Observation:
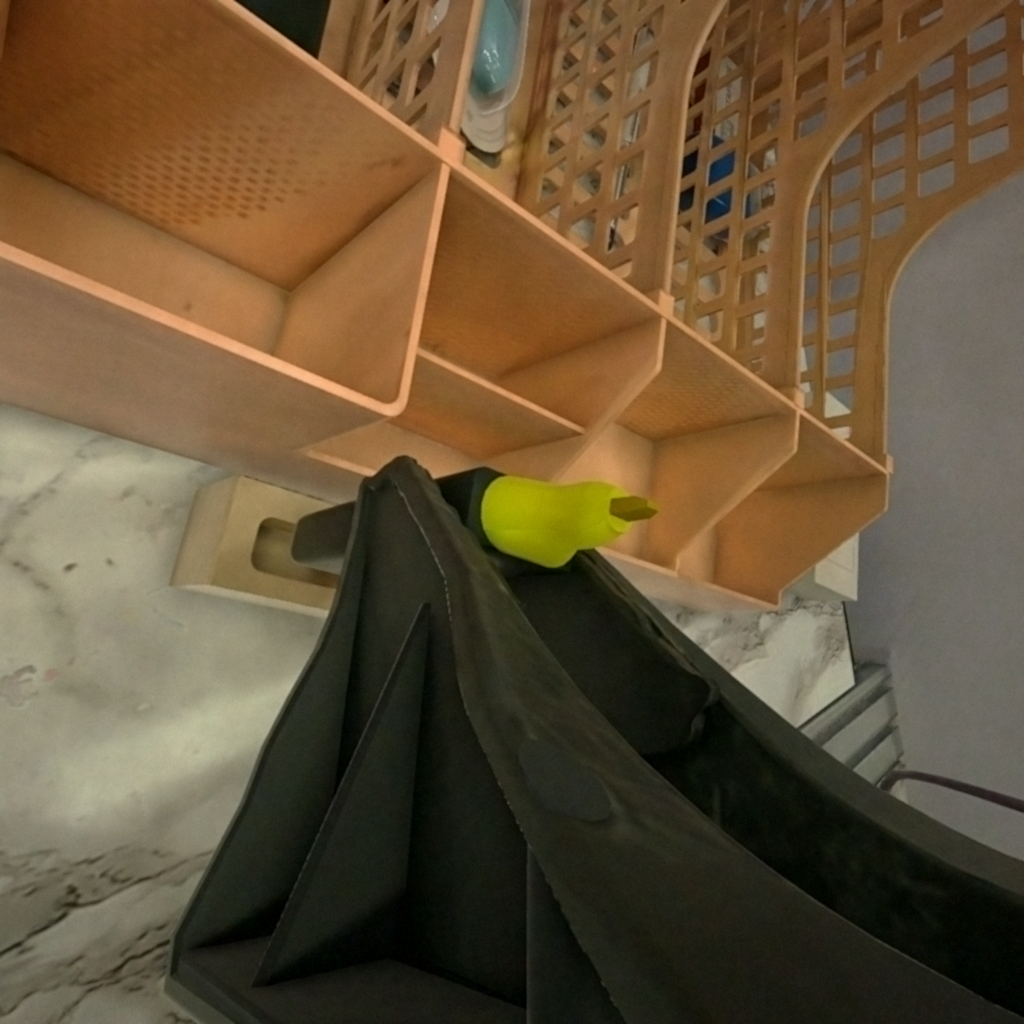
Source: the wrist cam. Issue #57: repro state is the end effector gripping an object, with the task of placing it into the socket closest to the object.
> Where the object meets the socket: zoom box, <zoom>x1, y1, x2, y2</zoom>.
<zoom>170, 340, 590, 760</zoom>
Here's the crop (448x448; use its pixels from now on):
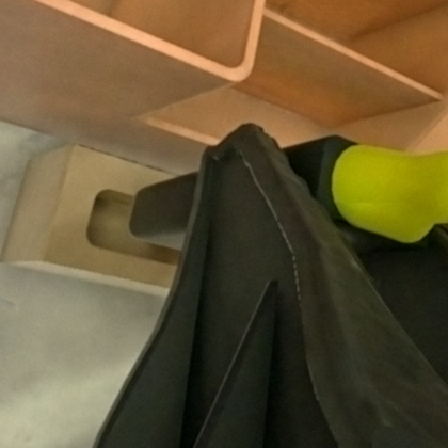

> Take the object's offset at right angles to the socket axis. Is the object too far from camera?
Yes

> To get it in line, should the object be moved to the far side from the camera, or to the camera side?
To the camera side, 3 mm.

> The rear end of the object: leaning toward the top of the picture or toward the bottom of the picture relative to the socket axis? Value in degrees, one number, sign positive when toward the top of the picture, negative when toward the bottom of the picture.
1

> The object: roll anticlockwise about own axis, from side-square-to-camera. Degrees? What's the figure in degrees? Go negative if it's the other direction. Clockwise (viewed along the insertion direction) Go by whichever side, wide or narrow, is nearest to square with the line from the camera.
-22
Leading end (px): [176, 223]
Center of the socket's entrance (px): [144, 228]
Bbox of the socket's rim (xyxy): [82, 185, 199, 268]
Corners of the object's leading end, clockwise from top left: [134, 185], [225, 212], [215, 259], [121, 236]
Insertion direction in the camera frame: [-0.65, 0.09, 0.75]
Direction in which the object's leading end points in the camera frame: [-0.65, 0.11, 0.75]
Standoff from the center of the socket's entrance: 12 mm
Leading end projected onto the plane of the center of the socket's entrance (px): [154, 226]
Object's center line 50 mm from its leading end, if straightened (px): [299, 210]
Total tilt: 1°
